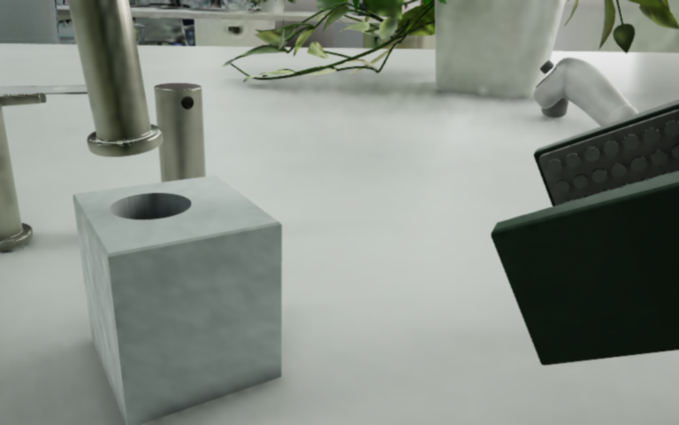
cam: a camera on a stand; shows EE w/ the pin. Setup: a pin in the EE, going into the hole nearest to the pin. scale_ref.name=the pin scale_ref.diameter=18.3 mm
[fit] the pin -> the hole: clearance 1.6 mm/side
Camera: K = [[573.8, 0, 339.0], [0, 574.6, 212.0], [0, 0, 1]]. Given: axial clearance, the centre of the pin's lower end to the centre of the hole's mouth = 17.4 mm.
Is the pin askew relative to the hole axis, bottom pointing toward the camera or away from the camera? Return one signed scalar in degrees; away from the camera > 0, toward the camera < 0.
4
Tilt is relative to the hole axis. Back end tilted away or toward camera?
toward
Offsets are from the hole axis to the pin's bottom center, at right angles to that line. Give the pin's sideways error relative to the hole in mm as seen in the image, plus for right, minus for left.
-4.8 mm
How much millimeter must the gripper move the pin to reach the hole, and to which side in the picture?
4.8 mm to the right
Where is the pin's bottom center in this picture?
(127, 145)
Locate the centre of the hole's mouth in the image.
(151, 205)
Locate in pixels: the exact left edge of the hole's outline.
(109, 208)
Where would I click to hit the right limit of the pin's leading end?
(163, 141)
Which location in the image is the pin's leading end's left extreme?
(89, 150)
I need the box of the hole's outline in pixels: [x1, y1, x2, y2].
[109, 193, 191, 219]
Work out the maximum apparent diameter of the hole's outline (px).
82
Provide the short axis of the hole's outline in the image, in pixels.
26
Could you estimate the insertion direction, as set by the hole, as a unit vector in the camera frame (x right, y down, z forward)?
[-0.04, 0.94, 0.35]
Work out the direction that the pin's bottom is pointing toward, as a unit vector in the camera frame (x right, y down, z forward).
[0.02, 0.90, 0.43]
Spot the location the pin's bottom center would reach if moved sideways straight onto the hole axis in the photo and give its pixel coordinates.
(146, 143)
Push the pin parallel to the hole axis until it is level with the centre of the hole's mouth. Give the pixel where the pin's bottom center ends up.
(133, 208)
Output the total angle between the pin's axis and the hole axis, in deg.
6
